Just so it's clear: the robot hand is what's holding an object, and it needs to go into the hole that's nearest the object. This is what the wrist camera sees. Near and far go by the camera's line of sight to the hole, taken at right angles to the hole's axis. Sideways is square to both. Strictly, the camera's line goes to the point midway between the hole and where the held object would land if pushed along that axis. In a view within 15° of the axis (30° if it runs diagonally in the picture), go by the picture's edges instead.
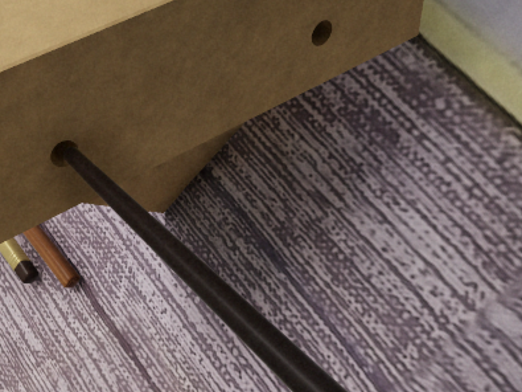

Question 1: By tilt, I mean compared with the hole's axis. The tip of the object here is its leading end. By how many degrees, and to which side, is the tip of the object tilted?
3° to the left
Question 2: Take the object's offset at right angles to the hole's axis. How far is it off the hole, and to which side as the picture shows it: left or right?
0.9 mm to the right
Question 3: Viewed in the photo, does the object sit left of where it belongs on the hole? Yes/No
No
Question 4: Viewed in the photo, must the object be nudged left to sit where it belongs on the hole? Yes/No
Yes
